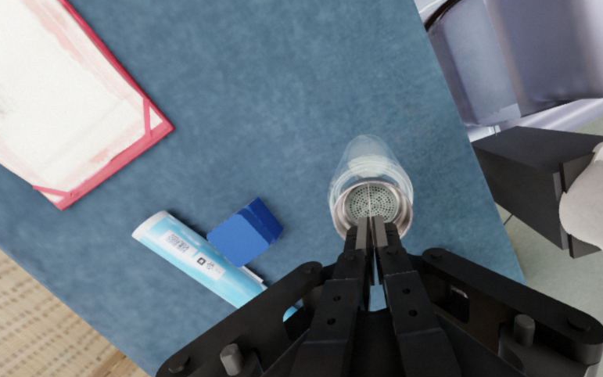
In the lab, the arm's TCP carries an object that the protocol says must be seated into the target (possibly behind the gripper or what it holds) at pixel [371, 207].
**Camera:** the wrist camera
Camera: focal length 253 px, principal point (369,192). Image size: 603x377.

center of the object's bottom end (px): (371,206)
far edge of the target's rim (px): (374,240)
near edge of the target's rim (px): (367,172)
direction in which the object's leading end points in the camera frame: [-0.03, -0.45, 0.89]
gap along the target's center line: 4.4 mm
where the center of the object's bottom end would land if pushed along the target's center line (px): (371,203)
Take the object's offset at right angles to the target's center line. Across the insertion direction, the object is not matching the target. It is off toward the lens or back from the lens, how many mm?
Toward the lens, 3.0 mm.
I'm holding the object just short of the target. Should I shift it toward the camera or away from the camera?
I should shift it away from the camera.
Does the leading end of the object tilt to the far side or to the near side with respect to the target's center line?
near side
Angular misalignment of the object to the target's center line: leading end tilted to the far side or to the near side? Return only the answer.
near side
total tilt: 8.5 deg
